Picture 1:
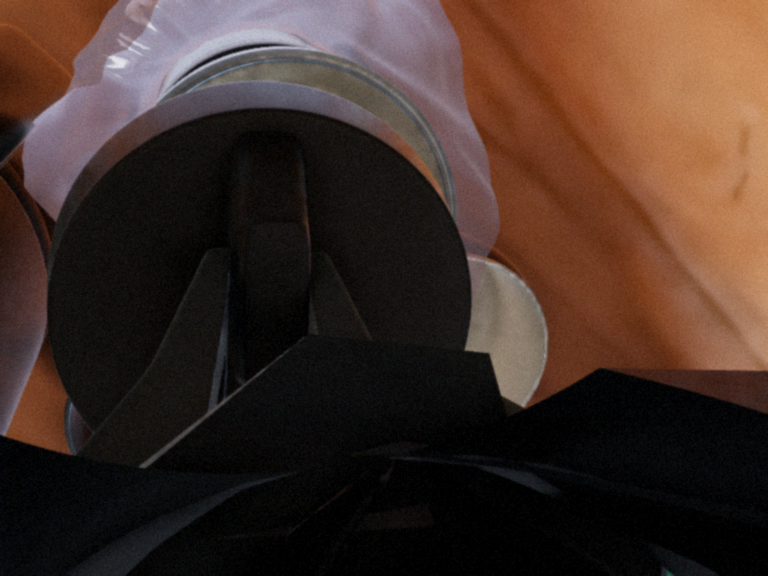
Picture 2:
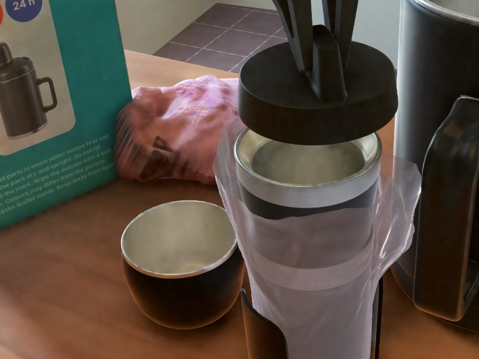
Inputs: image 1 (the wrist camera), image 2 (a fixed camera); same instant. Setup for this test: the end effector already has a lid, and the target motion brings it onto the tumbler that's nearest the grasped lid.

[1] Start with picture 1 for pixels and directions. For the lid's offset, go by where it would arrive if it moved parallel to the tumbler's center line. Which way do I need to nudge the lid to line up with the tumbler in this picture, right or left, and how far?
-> Right, 8.1 mm
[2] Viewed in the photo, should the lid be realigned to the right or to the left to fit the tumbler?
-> Right
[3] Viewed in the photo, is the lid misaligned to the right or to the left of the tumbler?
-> Left
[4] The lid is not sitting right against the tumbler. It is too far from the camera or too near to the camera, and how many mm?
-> Too far from the camera, by 4.5 mm.
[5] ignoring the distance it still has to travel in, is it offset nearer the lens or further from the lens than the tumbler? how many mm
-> further from the lens, 4.5 mm
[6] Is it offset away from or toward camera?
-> Away
